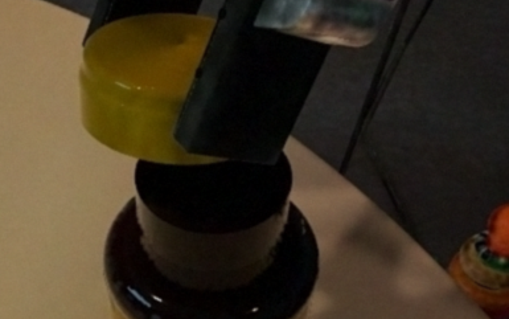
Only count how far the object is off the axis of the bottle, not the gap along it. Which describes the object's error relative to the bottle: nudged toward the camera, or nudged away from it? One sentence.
It's nudged away from the camera.
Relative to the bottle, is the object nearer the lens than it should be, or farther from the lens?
Farther
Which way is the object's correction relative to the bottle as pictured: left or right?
Right
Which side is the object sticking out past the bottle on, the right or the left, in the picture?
left
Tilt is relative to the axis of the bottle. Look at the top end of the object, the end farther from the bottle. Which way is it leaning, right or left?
Right
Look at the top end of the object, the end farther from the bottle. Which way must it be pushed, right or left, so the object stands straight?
Left
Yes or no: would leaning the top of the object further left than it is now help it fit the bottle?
yes
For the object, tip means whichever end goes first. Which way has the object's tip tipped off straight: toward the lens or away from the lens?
Toward the lens, by 13°.
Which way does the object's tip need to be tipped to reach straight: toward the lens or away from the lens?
Away from the lens, by 13°.
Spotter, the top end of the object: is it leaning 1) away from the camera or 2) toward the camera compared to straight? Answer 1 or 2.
1
